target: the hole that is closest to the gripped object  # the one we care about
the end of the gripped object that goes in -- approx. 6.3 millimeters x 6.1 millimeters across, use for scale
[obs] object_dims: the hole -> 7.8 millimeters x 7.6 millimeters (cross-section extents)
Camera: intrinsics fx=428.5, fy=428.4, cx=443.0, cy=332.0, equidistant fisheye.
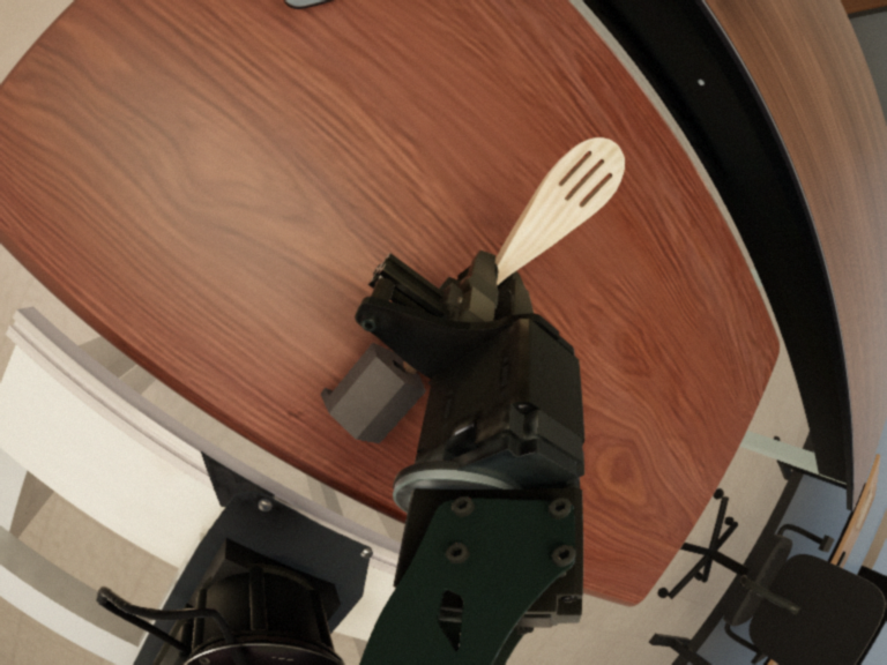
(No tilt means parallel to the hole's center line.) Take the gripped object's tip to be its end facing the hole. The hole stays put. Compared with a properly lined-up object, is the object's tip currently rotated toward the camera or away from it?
The tip is rotated 16.4° away from the camera.
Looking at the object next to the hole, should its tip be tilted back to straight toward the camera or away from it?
Its tip should be tilted back toward the camera.
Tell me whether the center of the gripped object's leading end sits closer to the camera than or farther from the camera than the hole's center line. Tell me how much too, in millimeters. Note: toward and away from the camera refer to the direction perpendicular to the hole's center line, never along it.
Hard to tell from this view: probably between 0.0 mm and 11.0 mm farther. I'd look again from closer, or from another side.
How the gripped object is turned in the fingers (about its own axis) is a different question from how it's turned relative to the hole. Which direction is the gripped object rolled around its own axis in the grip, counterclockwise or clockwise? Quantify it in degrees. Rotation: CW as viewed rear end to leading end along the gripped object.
Unclear from this view: somewhere between 20.0 degrees clockwise and 24.0 degrees counterclockwise. I'd look again from closer, or from another side.
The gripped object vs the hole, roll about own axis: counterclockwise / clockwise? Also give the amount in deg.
Hard to tell from this view: probably between 12.0 degrees clockwise and 32.0 degrees counterclockwise. I'd look again from closer, or from another side.
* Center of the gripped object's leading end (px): [408, 368]
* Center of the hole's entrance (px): [399, 366]
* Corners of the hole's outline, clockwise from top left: [392, 359], [404, 367], [406, 374], [394, 365]
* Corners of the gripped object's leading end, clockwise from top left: [402, 362], [412, 367], [413, 375], [403, 370]
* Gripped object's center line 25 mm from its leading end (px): [439, 335]
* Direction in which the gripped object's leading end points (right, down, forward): [-0.63, 0.67, 0.40]
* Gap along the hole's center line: 1.1 mm
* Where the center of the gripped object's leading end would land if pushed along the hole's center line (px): [406, 370]
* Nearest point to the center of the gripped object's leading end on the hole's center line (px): [400, 364]
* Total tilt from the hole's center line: 16.5 degrees
